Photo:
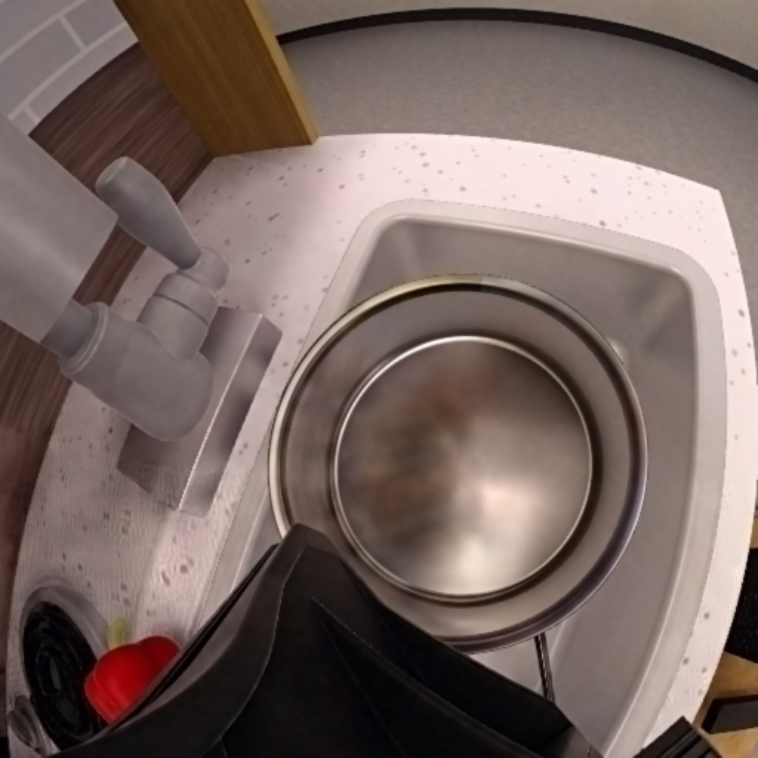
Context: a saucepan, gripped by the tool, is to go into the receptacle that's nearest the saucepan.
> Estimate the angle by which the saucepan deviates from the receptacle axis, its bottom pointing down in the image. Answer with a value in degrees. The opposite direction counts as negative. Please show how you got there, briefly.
Bottom at (459,464)
20 mm back along its center line: (450,458)
If it were straight, that would be at (457,451)
The difference has a component of 5.9 px down in the image
At about 3.84 px/mm, that's 5.9 / 3.84 = 1.5 mm
Its back end leans asin(1.5 / 20) = 4° that way, so its bottom points up in the image
Final answer: -4
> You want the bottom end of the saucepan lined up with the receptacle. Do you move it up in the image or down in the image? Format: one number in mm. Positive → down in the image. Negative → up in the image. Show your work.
Bottom at (459,464), receptacle at (488,488)
Gap along the axis ≈ 17.7 mm
Pushed straight in, it lands at (461,473)
Its miss has a component of 17.1 px up in the image
Scale that way ≈ 2.83 px/mm
Offset = 17.1 / 2.83 = 6.0 mm
Final answer: 6.0
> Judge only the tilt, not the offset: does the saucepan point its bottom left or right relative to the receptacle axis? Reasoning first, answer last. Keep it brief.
Bottom at (459,464)
20 mm back along its center line: (450,458)
If it were straight, that would be at (457,451)
The difference has a component of 7.3 px left
At about 3.93 px/mm, that's 7.3 / 3.93 = 1.9 mm
Its back end leans asin(1.9 / 20) = 5° that way, so its bottom points right
Final answer: right
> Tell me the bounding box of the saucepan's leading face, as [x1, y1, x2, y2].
[332, 335, 597, 601]
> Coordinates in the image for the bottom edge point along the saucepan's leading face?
(464,601)
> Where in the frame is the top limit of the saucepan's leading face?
(448,336)
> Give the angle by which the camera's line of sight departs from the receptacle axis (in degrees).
7
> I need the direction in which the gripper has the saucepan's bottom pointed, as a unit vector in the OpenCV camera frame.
[0.32, 0.30, 0.90]
